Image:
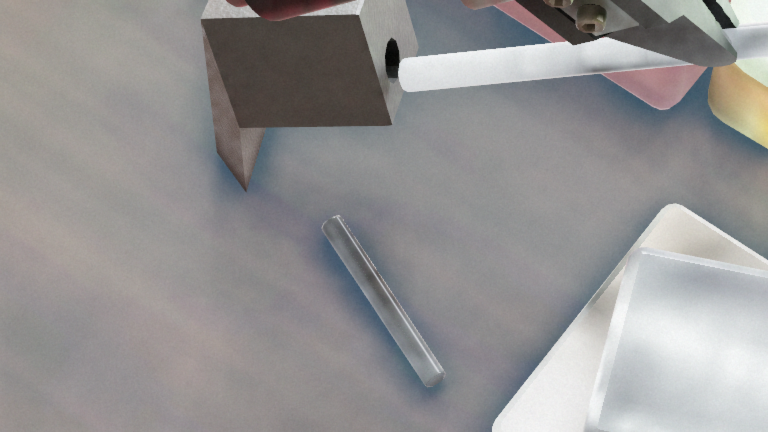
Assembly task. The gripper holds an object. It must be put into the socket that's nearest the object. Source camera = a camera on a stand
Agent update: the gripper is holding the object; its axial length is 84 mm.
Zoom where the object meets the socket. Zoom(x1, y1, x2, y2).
zoom(310, 0, 580, 270)
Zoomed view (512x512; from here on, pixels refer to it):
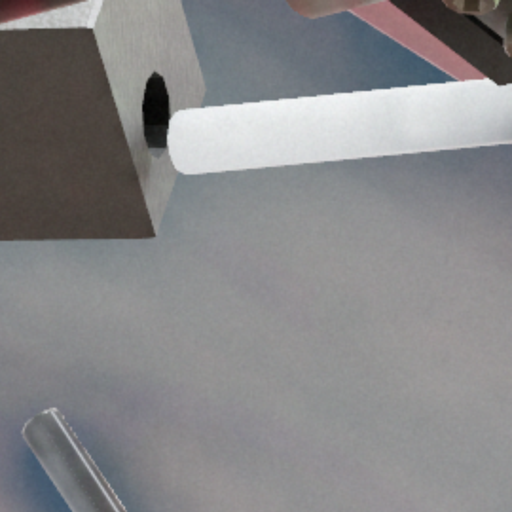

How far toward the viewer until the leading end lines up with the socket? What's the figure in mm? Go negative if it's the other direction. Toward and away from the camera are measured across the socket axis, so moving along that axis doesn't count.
-4.8

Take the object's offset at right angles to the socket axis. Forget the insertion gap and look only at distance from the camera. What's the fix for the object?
Move it away from the camera.

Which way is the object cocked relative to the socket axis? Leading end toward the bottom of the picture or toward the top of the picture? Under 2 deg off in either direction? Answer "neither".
Down

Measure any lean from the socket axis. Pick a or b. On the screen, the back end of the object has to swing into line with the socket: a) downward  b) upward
a
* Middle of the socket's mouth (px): (156, 115)
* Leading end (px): (176, 143)
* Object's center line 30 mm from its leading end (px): (456, 115)
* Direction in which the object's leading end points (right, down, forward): [-0.93, 0.07, 0.36]
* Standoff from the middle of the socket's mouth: 3.7 mm
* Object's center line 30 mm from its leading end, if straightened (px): (460, 137)
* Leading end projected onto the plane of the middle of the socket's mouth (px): (141, 144)
